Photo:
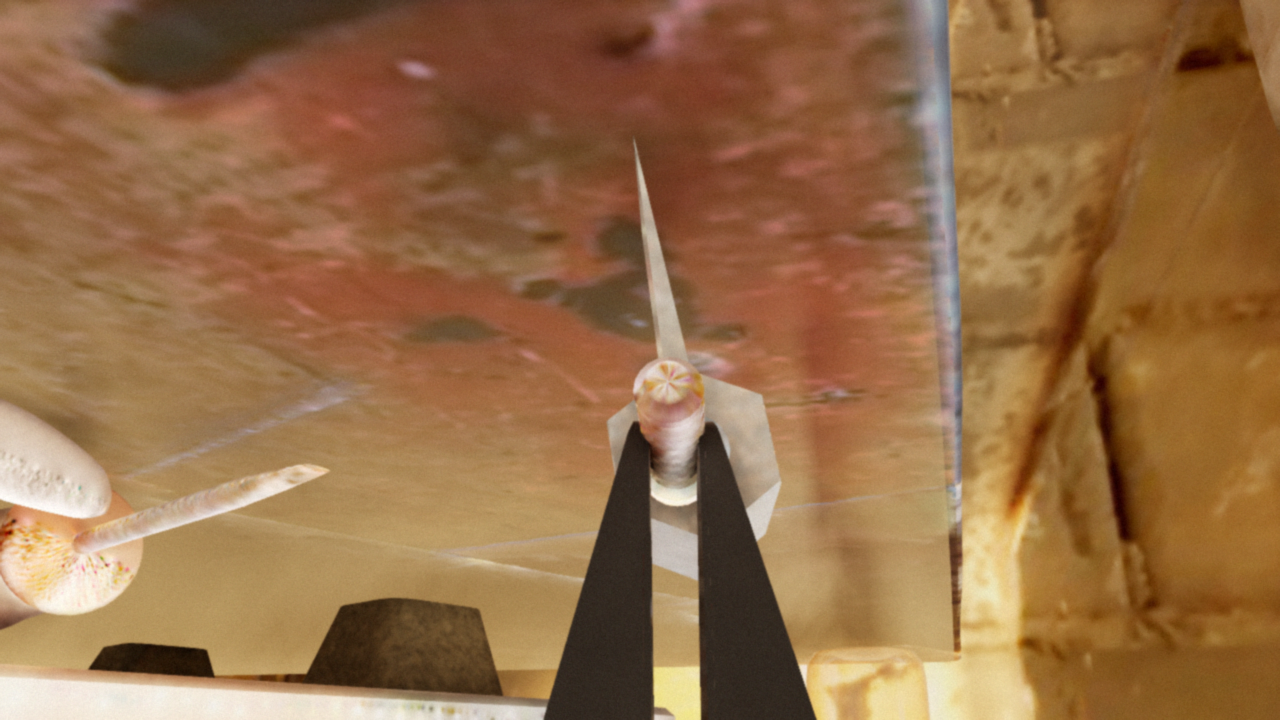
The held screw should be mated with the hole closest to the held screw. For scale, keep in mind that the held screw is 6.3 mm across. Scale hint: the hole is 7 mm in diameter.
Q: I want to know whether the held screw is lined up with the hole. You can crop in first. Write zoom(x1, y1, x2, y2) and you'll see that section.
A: zoom(550, 300, 830, 580)
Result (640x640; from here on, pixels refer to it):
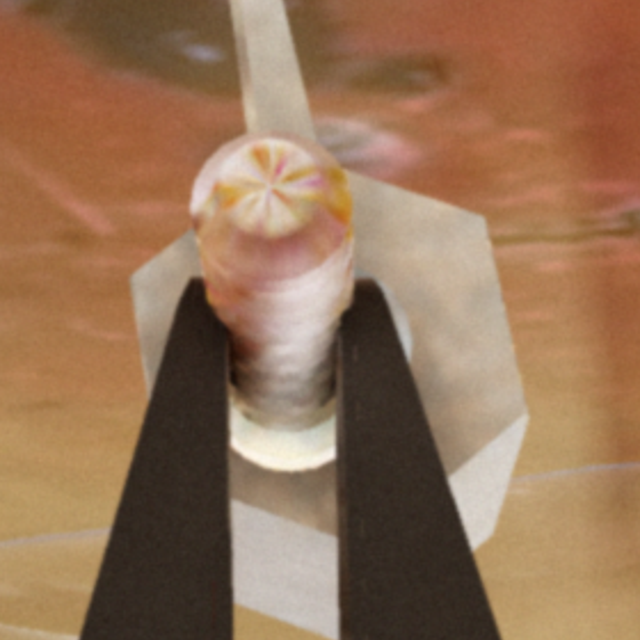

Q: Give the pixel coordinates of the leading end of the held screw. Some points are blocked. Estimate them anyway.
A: [291, 400]

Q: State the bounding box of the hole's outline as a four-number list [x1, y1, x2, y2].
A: [239, 261, 412, 426]

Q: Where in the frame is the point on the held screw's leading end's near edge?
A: [292, 479]

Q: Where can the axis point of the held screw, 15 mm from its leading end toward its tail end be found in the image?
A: [278, 278]

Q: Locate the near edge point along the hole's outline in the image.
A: [327, 426]

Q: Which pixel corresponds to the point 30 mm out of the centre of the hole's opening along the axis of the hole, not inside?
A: [327, 47]

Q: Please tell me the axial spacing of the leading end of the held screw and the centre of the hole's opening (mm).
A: 2

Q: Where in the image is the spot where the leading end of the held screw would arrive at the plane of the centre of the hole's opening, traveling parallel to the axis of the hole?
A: [292, 415]

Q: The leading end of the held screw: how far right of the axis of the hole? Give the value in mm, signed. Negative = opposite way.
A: -1

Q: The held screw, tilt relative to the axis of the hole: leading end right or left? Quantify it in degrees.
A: 1 degree right

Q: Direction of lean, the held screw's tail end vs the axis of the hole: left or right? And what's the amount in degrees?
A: 1 degree left

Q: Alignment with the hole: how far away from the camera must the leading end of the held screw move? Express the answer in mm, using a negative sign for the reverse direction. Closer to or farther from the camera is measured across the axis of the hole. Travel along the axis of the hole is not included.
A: 3

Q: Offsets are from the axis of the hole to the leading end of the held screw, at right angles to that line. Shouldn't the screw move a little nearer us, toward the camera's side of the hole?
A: No

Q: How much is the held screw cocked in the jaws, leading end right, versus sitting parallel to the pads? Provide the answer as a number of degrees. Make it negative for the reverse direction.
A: 2

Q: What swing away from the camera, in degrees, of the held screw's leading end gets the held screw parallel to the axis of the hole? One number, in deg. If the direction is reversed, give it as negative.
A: 1
